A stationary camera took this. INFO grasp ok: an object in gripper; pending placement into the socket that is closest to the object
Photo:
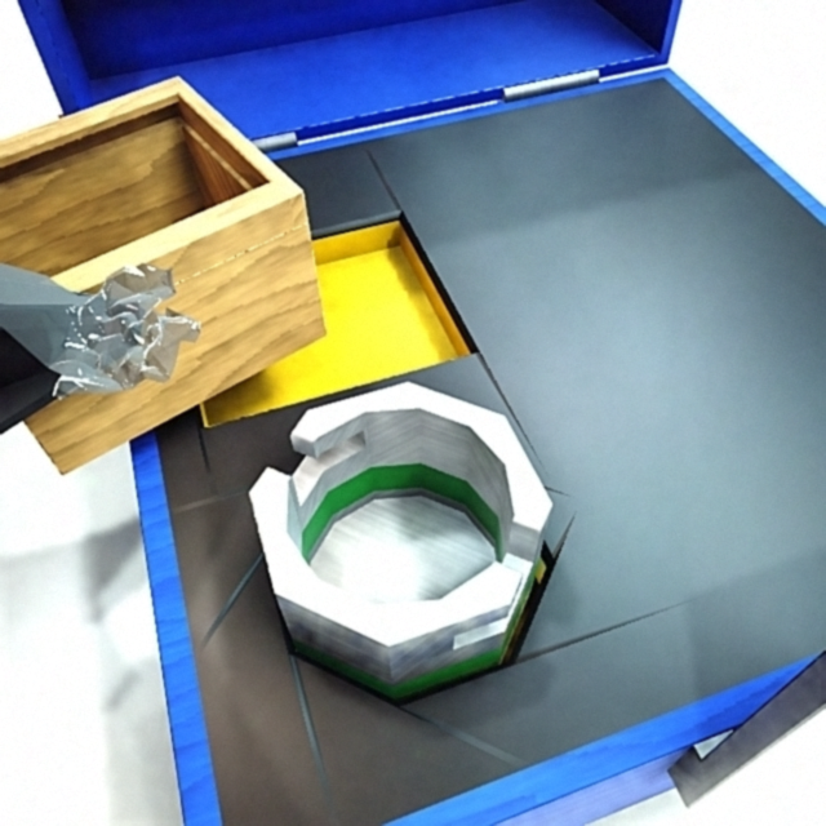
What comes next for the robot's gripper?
Roll the object 17 degrees clockwise, as seen from its top. Move the object 33 mm right and 3 mm to the far side. Then guide it straight in.
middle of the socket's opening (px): x=312, y=306
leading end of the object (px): x=151, y=330
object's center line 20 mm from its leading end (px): x=118, y=252
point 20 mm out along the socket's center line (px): x=299, y=233
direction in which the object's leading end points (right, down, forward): [0.02, 0.61, 0.79]
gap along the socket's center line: 8 mm
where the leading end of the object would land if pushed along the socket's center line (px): x=162, y=356
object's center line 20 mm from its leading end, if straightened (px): x=119, y=251
